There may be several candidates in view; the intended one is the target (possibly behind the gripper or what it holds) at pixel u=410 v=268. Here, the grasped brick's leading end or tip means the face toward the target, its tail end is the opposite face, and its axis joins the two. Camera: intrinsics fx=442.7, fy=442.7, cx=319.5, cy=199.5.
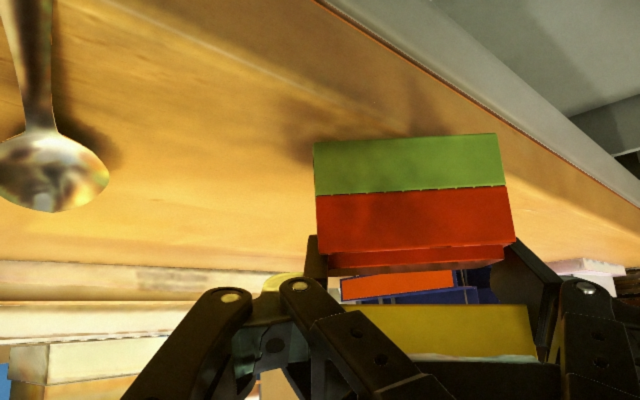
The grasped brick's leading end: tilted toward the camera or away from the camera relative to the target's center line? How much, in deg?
Away, 7.5°
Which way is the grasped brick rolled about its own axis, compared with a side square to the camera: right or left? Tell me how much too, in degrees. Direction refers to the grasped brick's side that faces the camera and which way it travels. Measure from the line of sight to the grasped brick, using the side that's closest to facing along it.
Right, 12.0°
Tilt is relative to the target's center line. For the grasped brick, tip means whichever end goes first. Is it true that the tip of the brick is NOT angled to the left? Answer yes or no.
yes
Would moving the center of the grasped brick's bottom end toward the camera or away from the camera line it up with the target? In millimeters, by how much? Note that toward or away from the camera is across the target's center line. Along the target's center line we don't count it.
Unclear from this view: probably between 4.0 mm toward and 10.0 mm away. I'd look again from closer, or from another side.
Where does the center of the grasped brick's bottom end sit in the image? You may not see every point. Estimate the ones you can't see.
(415, 311)
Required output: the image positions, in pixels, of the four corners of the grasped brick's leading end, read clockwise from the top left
(322, 303), (528, 303), (491, 318), (321, 318)
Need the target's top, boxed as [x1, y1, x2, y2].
[326, 258, 509, 277]
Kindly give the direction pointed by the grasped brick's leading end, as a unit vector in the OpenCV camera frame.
[0.00, -0.92, 0.39]
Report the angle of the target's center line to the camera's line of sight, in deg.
83.9°
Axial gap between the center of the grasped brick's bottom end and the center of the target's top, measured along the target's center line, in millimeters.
14.7 mm
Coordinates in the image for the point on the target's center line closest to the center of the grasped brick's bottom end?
(415, 311)
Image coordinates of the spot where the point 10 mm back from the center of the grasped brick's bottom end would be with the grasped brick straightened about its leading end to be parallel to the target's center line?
(418, 342)
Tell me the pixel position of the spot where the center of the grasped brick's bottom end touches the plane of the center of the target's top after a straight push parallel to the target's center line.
(410, 268)
